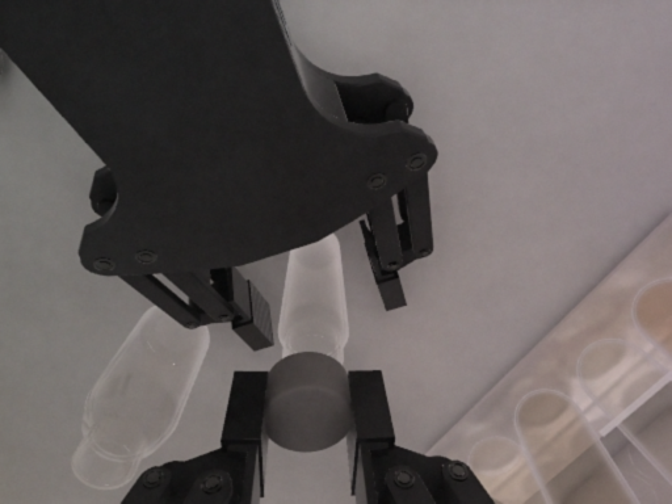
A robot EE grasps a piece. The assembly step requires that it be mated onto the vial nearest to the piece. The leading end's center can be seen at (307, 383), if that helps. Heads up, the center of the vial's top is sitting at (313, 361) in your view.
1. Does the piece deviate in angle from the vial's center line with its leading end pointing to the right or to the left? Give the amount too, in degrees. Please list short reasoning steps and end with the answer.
Leading end at (307, 383)
10 mm back along its center line: (307, 414)
If it were straight, that would be at (306, 412)
The difference has a component of 0.9 px to the right
At about 4.46 px/mm, that's 0.9 / 4.46 = 0.2 mm
Its tail end leans asin(0.2 / 10) = 1° that way, so its leading end points to the left
Answer: 1° left
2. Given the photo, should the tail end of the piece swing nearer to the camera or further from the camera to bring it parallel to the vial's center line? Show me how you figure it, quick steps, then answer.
If it were straight, the piece would be seen about 39° from end-on
It's seen about 43° from end-on
Its tail end leans 43 - 39 = 4° further from the camera, so its leading end points nearer to the camera
Answer: Nearer
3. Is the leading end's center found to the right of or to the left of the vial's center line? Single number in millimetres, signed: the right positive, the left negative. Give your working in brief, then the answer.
Leading end at (307, 383), vial at (313, 361)
Gap along the axis ≈ 8.5 mm
Pushed straight on, it lands at (308, 361)
Its miss has a component of 5.1 px to the left
Scale that way ≈ 3.84 px/mm
Offset = 5.1 / 3.84 = 1.3 mm
Answer: -1.3
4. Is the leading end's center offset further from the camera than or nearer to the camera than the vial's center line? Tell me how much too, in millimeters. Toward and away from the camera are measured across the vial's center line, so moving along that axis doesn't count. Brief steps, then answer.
Leading end at (307, 383), vial at (313, 361)
Gap along the axis ≈ 8.5 mm
Pushed straight on, it lands at (308, 361)
Its miss has a component of 0.8 px further from the camera
Scale that way ≈ 3.16 px/mm
Offset = 0.8 / 3.16 = 0.3 mm
Answer: 0.3 mm further
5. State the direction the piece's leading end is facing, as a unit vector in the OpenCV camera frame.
[-0.05, -0.45, 0.89]
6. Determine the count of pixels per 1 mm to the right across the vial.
3.8
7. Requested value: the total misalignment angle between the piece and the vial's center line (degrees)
4
